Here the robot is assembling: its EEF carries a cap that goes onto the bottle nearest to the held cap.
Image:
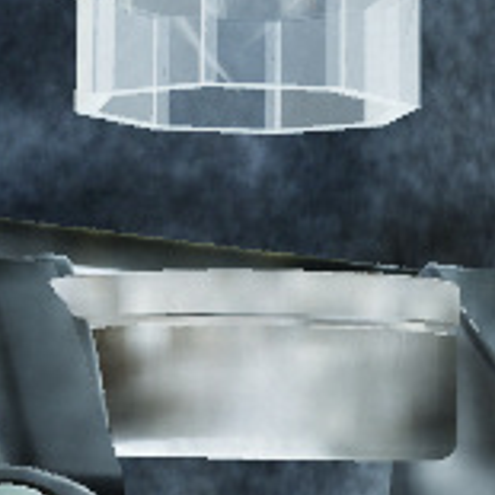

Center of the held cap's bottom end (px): (247, 284)
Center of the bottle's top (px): (242, 109)
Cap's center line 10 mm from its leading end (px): (249, 428)
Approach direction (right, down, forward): [0.04, -0.99, 0.15]
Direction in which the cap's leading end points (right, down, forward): [0.02, -0.99, 0.15]
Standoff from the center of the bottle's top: 11 mm
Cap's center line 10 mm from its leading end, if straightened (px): (245, 428)
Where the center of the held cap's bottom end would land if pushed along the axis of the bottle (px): (248, 124)

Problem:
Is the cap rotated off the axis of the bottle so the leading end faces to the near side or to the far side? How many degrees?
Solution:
0°

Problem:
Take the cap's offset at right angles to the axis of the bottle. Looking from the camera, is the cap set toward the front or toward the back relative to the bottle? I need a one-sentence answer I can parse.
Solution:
It is set toward the back.

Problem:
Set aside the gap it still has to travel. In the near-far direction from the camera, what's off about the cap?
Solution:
It's too far from the camera.
